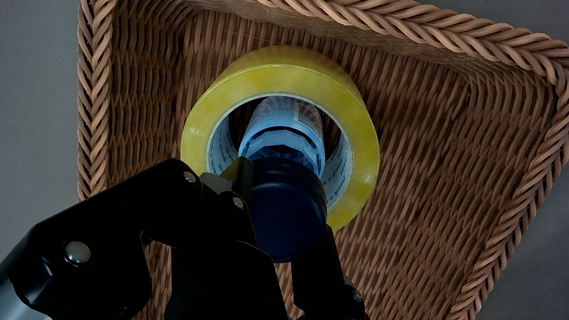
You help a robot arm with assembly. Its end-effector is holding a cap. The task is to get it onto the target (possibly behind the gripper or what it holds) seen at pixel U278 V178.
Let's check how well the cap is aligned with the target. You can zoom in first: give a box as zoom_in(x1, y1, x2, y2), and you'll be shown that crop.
zoom_in(190, 110, 340, 260)
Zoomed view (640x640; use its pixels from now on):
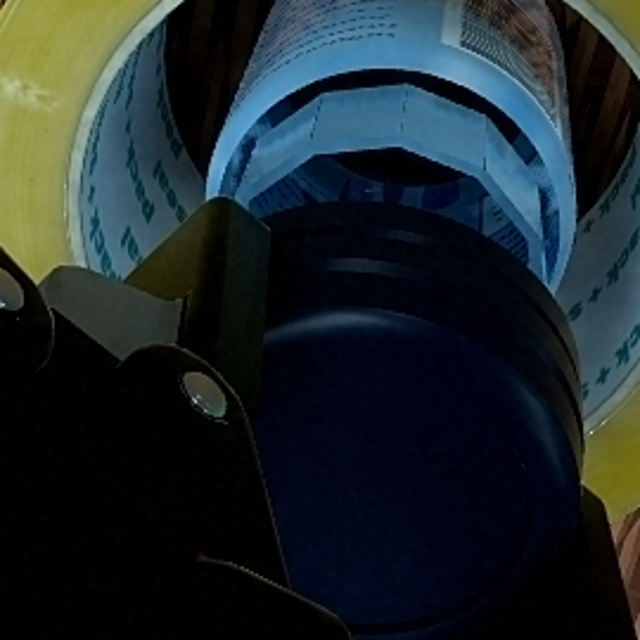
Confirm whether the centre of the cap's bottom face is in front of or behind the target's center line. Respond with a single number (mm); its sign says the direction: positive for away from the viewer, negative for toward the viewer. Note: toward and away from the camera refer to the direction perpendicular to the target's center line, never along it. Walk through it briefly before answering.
Leading end at (368, 376), target at (378, 291)
Gap along the axis ≈ 19.2 mm
Pushed straight on, it lands at (380, 292)
Its miss has a component of 1.0 px away from the viewer
Scale that way ≈ 7.59 px/mm
Offset = 1.0 / 7.59 = 0.1 mm
Answer: 0.1
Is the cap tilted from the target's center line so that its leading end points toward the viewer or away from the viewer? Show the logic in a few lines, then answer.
If it were straight, the cap would be seen about 31° from end-on
It's seen about 38° from end-on
Its tail end leans 38 - 31 = 7° away from the viewer, so its leading end points toward the viewer
Answer: toward
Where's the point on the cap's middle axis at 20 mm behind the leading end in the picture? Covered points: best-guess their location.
(347, 504)
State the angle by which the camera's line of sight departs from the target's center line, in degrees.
28 degrees
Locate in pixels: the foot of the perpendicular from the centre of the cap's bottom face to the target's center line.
(365, 374)
